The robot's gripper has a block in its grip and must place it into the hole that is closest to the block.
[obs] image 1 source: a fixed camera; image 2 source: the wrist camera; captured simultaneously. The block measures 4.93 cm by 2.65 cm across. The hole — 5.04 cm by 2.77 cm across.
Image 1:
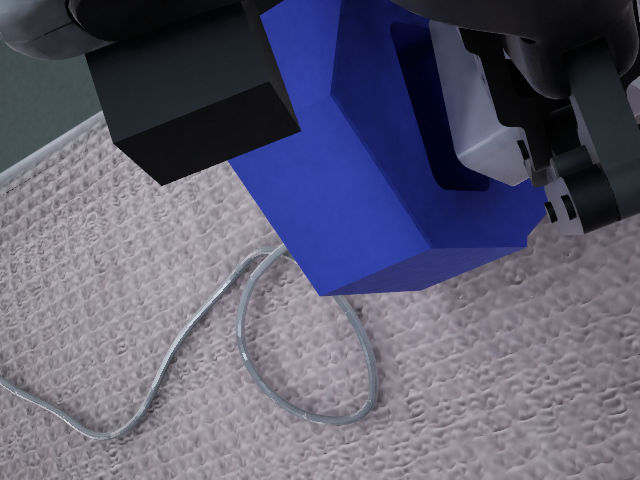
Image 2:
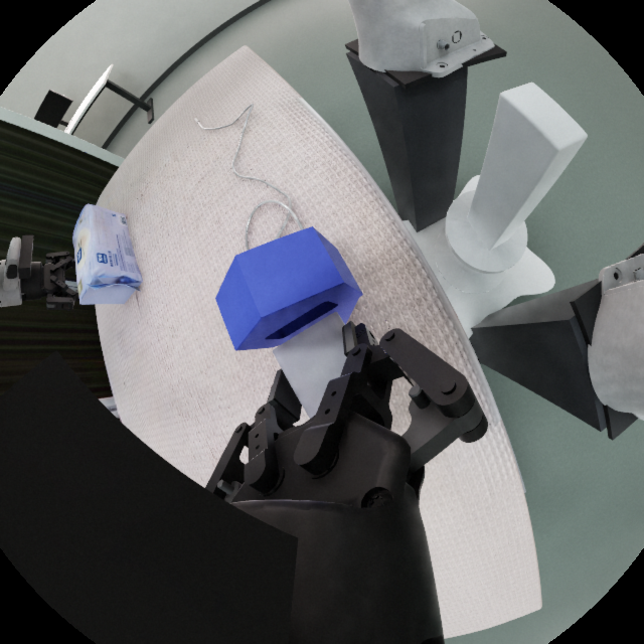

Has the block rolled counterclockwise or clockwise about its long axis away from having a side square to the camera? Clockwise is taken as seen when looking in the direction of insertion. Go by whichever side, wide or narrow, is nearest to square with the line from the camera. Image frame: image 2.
counterclockwise

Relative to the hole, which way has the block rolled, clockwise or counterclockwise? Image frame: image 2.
clockwise

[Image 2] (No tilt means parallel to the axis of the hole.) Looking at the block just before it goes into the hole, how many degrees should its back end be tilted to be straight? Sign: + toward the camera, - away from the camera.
-3.3°

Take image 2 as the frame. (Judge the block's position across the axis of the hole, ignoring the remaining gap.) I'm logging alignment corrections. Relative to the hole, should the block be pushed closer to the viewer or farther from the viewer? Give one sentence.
It should be pushed closer to the viewer.

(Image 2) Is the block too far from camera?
Yes
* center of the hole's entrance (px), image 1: [440, 107]
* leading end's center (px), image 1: [473, 101]
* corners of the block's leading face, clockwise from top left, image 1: [426, 14], [487, 45], [520, 189], [457, 163]
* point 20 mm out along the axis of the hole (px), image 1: [497, 77]
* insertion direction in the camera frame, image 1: [-0.72, 0.34, 0.61]
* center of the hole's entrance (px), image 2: [301, 321]
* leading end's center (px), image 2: [307, 334]
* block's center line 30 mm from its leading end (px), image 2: [329, 373]
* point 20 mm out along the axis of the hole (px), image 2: [314, 348]
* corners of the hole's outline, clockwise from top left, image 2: [262, 339], [326, 300], [339, 304], [282, 338]
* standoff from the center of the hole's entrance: 9 mm
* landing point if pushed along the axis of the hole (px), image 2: [301, 323]
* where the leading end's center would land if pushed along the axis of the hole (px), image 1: [448, 113]

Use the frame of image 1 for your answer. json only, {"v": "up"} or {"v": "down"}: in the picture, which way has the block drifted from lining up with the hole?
{"v": "down"}
